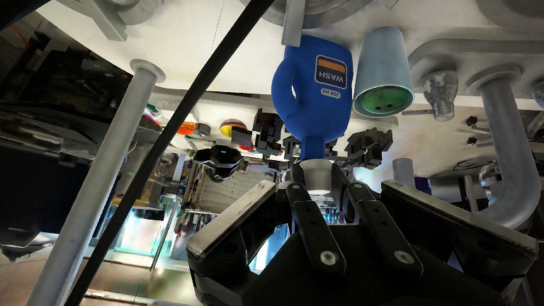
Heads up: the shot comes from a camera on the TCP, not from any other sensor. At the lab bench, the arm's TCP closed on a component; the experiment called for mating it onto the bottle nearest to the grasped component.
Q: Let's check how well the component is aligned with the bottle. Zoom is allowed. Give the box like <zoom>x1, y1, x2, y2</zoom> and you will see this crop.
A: <zoom>260, 110, 360, 210</zoom>
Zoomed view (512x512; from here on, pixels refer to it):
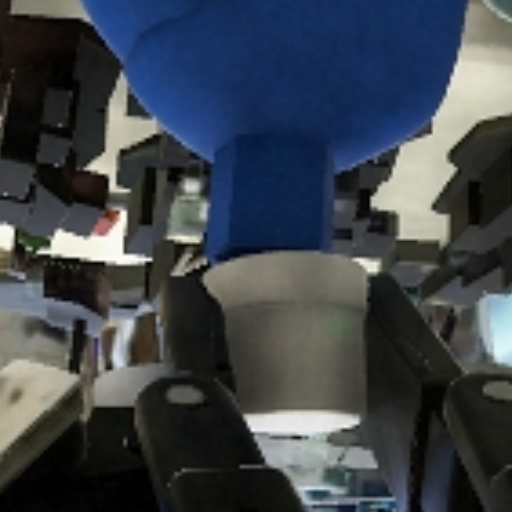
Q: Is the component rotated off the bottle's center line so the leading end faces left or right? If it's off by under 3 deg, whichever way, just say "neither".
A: Left
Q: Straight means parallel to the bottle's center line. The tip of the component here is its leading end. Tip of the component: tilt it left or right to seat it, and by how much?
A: Right by 7°
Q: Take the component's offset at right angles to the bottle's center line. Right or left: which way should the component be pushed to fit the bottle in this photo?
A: It should be pushed to the left.
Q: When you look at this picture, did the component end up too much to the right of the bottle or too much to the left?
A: right
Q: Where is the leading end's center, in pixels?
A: [282, 276]
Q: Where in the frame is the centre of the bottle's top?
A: [267, 263]
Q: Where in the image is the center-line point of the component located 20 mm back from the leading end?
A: [291, 403]
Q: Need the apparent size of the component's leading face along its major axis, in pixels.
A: 166 px
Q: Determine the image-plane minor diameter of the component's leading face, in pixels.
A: 48 px
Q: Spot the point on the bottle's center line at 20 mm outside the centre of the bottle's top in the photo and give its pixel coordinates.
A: [259, 385]
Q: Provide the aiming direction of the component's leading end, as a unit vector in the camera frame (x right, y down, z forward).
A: [0.01, -0.94, 0.35]
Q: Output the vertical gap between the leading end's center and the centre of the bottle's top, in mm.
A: 3 mm
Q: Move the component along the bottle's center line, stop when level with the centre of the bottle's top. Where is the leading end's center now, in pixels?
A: [283, 256]
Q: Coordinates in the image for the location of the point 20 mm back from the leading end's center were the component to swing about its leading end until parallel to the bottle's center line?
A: [274, 402]
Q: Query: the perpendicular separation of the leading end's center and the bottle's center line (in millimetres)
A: 5 mm
